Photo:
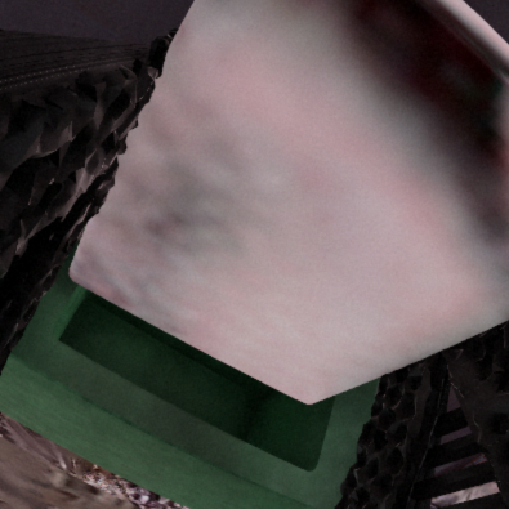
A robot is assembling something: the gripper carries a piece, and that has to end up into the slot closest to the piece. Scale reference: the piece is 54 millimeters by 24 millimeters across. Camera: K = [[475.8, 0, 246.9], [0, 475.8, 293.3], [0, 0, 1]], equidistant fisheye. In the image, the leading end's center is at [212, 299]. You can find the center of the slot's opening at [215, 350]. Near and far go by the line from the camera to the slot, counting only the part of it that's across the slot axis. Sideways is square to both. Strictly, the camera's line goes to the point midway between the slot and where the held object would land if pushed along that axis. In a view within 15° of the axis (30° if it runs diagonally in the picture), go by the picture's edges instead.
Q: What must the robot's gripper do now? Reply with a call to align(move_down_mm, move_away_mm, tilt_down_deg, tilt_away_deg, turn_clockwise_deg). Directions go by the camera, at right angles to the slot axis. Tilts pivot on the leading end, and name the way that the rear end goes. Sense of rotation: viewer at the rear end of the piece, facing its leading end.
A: align(8.0, -6.0, 0, -1, 3)
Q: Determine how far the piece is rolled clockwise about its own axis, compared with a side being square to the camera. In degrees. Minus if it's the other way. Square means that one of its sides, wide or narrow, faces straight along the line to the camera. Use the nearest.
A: -21.8
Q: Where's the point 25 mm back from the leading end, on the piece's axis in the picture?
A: [281, 237]
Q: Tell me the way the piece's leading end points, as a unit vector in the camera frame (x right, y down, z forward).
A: [-0.48, 0.40, 0.78]
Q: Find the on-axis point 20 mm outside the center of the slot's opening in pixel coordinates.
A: [268, 313]
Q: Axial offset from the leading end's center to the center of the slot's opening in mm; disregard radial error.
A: 2 mm
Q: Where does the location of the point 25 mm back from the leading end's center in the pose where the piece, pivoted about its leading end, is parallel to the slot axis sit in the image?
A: [278, 238]
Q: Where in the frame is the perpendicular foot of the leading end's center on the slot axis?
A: [219, 348]
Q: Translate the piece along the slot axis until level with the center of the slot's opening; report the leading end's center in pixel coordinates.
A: [209, 303]
